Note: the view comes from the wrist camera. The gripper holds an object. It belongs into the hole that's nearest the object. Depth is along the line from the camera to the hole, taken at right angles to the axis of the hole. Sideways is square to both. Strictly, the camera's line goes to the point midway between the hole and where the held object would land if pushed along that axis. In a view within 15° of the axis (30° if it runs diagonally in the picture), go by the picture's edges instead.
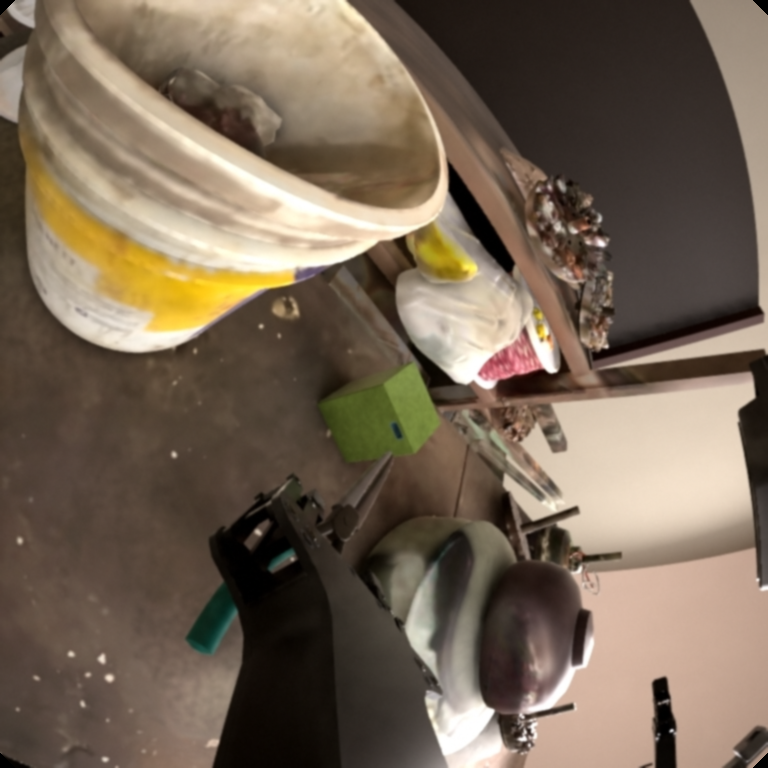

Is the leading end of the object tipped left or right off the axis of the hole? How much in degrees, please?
Left, 5°
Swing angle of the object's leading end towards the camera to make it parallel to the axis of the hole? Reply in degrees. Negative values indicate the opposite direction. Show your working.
Leading end at (391, 454)
50 mm back along its center line: (366, 489)
If it were straight, that would be at (351, 494)
The difference has a component of 11.7 px towards the camera
At about 0.97 px/mm, that's 11.7 / 0.97 = 12.1 mm
Its tail end leans asin(12.1 / 50) = 14° that way, so its leading end points away from the camera
So: 14
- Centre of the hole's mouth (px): (396, 430)
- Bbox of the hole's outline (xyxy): [390, 422, 403, 439]
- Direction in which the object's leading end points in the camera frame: [0.32, -0.27, 0.91]
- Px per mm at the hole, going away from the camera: 0.9
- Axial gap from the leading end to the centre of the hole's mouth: 26.6 mm
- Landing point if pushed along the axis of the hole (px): (408, 436)
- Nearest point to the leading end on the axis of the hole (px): (379, 448)
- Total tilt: 15°
